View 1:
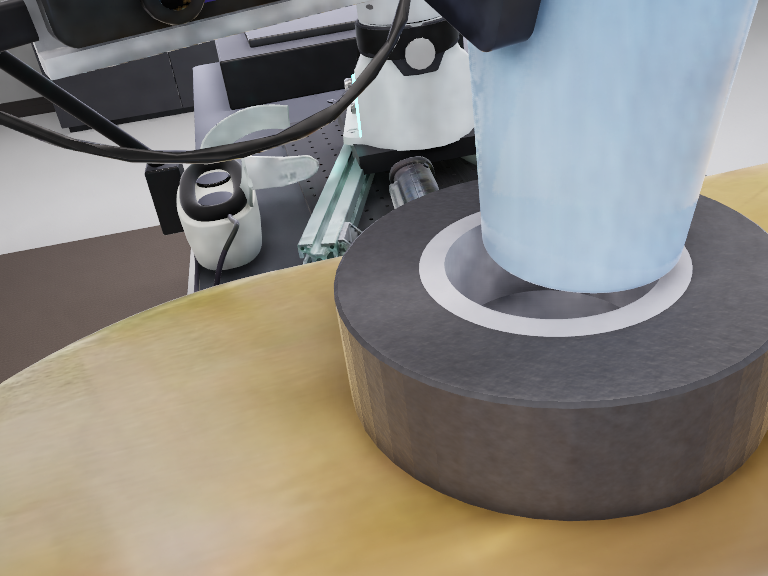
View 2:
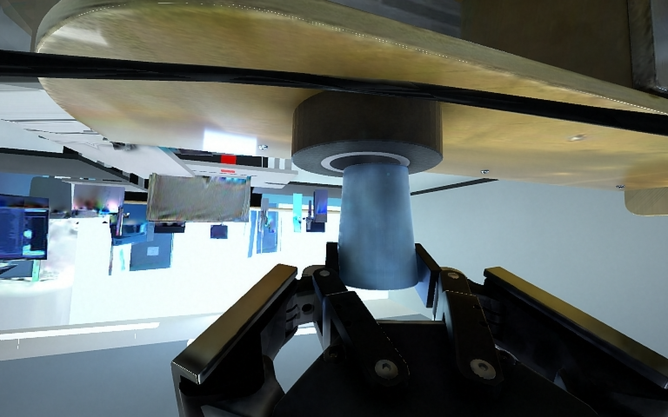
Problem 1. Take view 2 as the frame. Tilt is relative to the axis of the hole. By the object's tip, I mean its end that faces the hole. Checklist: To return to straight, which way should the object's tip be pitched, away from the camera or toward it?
The tip should be pitched 4° away from the camera.
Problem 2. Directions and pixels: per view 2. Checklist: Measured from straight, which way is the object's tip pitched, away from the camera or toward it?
The tip is pitched 4° toward the camera.
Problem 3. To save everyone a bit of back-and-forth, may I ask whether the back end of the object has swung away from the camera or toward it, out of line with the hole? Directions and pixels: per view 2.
Away
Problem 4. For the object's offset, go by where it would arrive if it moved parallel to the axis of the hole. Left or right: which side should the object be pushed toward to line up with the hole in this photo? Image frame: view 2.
left
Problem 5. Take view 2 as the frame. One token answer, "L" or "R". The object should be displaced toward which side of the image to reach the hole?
L
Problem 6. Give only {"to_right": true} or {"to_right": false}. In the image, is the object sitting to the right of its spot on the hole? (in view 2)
{"to_right": true}
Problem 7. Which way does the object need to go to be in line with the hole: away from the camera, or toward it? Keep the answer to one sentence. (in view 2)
It needs to go toward the camera.
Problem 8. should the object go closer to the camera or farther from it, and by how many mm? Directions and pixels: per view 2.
closer to the camera, 2.0 mm
